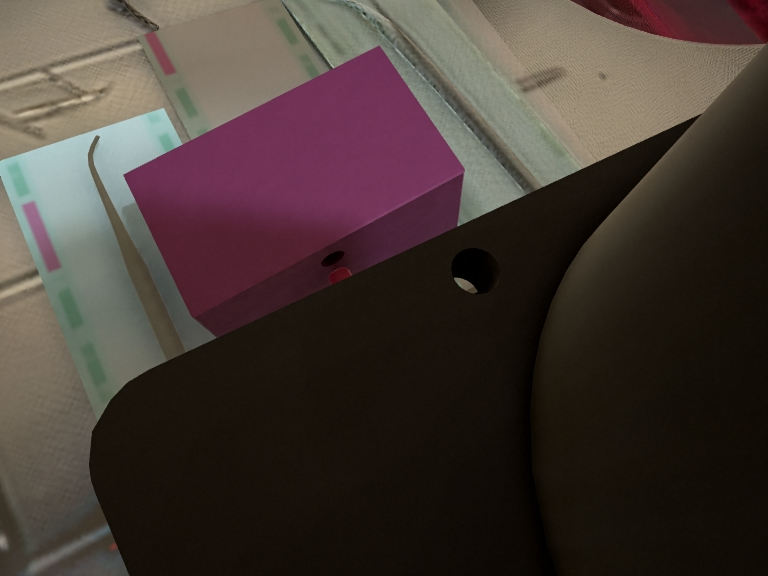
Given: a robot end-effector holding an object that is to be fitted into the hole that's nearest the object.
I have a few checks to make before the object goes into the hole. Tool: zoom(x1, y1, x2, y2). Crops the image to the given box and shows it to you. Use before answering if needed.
zoom(280, 220, 380, 320)
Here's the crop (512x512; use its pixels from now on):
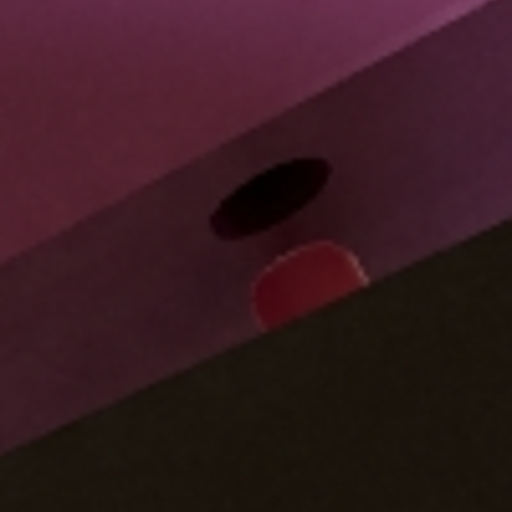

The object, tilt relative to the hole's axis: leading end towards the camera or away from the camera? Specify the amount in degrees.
towards, 0.5 degrees

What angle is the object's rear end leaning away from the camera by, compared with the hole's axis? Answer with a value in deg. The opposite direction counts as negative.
0.5

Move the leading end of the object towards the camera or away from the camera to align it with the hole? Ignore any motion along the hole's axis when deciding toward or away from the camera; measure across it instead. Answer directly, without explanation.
towards

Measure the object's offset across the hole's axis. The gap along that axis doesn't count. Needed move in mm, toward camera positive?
5.3 mm

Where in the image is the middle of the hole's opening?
(270, 198)

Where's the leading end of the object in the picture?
(293, 269)

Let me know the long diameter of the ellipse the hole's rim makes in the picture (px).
140 px

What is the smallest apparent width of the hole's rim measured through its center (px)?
52 px

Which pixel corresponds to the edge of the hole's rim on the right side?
(331, 163)

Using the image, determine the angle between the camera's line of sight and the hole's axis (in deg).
67.9 degrees

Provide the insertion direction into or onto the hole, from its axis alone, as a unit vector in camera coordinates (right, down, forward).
[-0.49, -0.82, 0.30]

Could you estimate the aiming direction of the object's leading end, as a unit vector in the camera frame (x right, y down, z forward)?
[-0.50, -0.81, 0.29]

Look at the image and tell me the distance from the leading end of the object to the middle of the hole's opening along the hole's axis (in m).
0.0016 m

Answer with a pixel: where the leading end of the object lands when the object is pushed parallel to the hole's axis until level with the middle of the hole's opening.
(277, 242)
